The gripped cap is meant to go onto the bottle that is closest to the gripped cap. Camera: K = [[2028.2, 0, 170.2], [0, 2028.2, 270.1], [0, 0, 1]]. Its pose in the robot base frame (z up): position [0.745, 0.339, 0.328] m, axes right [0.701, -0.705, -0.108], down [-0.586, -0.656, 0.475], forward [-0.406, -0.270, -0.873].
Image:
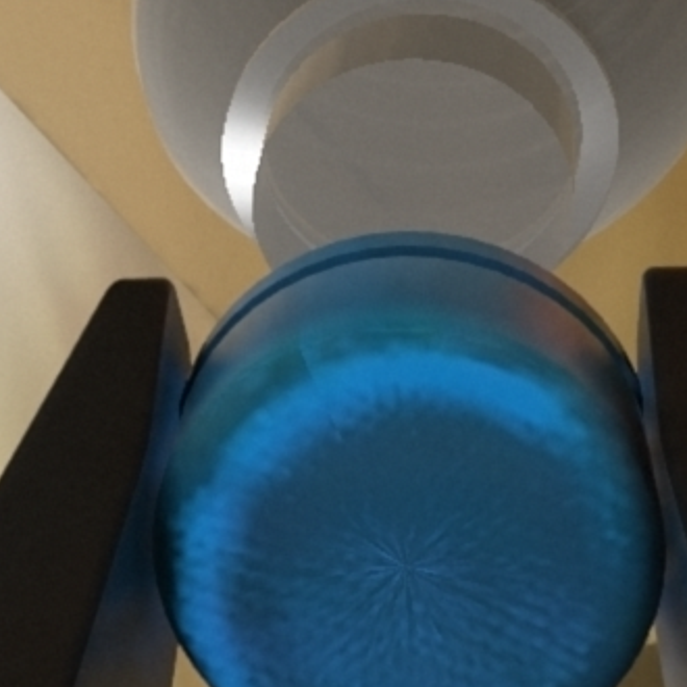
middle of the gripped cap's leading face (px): (411, 456)
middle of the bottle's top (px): (411, 206)
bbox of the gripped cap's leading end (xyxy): [176, 231, 651, 662]
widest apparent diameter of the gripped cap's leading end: 478 px
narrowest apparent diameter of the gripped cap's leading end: 430 px
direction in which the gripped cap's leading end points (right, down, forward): [0.12, -0.33, 0.94]
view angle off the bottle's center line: 27 deg
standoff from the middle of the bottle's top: 34 mm
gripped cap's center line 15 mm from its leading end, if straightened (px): (410, 592)
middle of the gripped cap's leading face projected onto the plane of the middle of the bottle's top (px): (412, 227)
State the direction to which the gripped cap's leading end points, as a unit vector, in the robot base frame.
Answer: [-0.10, -0.12, -0.99]
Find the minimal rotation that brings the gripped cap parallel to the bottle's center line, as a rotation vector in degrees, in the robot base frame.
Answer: [7, -6, 0]
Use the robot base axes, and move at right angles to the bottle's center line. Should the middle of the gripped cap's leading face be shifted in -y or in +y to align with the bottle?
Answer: +y
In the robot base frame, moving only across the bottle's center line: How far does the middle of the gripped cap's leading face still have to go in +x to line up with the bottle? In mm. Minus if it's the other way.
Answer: 1
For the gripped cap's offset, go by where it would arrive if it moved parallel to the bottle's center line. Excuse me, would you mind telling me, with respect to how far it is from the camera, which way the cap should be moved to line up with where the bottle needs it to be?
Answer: Nearer the camera
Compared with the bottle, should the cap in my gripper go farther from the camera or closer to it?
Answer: It should go closer to the camera.
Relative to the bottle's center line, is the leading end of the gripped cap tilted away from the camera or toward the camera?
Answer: away
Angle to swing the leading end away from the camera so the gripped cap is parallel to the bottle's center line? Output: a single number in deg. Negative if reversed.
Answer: -9
